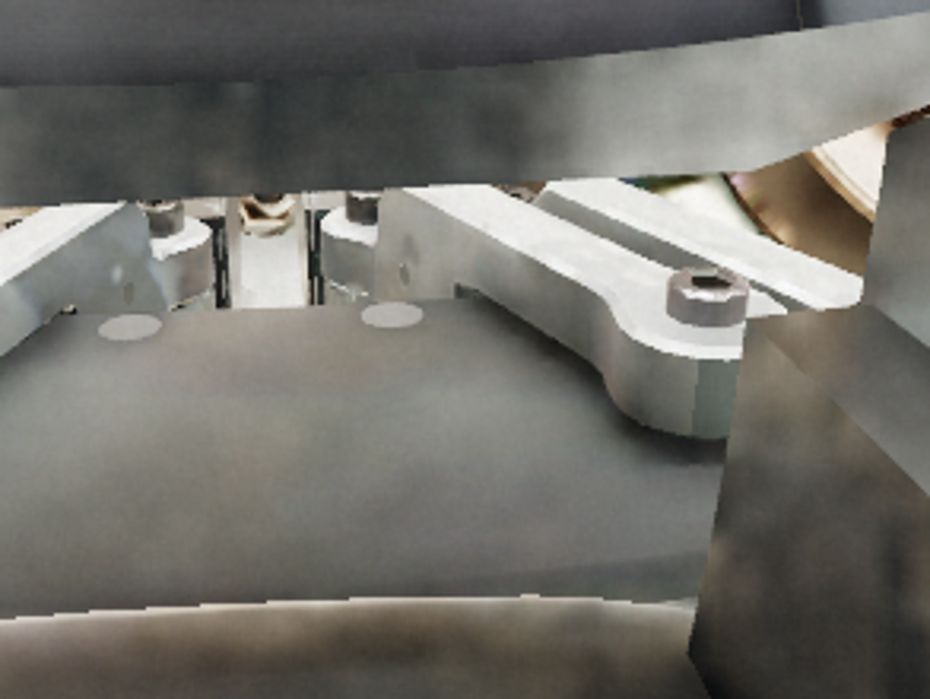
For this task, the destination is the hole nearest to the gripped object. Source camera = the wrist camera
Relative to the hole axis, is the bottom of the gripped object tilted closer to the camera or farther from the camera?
Farther
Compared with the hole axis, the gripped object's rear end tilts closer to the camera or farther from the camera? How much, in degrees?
Closer, 16 deg
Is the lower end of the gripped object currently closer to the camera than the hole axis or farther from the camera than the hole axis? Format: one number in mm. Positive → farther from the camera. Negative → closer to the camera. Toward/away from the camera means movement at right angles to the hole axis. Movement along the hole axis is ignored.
1
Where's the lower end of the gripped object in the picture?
[264, 196]
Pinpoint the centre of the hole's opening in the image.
[275, 251]
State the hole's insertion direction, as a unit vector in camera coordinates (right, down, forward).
[-0.12, 0.40, 0.91]
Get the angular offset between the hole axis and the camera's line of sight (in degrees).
23 deg
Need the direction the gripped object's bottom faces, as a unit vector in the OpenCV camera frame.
[-0.09, 0.13, 0.99]
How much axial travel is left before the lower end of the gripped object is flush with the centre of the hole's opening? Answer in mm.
21 mm
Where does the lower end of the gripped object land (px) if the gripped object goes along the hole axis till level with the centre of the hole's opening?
[252, 242]
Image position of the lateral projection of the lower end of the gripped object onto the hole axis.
[289, 206]
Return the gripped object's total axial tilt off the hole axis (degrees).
16 deg
